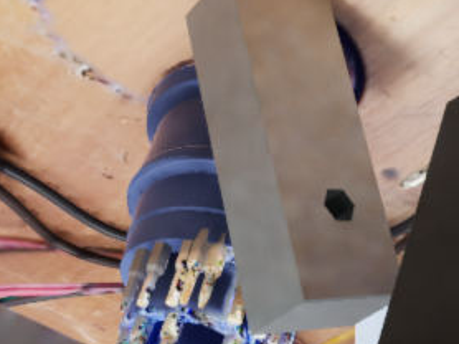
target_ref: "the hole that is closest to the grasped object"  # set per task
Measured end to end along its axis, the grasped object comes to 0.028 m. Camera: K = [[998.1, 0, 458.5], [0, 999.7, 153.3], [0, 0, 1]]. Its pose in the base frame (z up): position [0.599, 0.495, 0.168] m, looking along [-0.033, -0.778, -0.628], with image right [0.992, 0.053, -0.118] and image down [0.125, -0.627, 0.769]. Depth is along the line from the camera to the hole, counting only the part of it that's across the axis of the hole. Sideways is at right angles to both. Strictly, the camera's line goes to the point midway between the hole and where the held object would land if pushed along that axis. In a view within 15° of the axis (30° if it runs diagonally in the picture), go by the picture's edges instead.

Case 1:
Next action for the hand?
Swing the grasped object's back end 5.3 degrees up in the image, pivoting on its leading end. Shift the grasped object 4 mm up in the image and 4 mm away from the camera. Then slide it straight in.

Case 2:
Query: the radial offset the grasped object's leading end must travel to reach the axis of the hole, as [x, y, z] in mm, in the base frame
[-0.7, 0.5, -5.8]

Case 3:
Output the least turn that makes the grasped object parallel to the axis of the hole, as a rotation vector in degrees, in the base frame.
[-2, 2, 5]

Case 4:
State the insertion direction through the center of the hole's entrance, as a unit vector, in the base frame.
[-0.59, -0.81, 0.00]

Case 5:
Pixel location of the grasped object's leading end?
[401, 186]

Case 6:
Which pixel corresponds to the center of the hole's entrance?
[339, 205]

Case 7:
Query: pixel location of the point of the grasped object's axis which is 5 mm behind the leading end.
[419, 176]

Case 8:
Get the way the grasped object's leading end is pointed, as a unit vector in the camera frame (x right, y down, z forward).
[-0.68, 0.35, 0.64]

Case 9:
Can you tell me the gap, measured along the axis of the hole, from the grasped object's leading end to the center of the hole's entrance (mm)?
21 mm

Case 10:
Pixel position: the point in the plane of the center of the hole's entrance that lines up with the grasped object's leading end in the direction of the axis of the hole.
[337, 230]
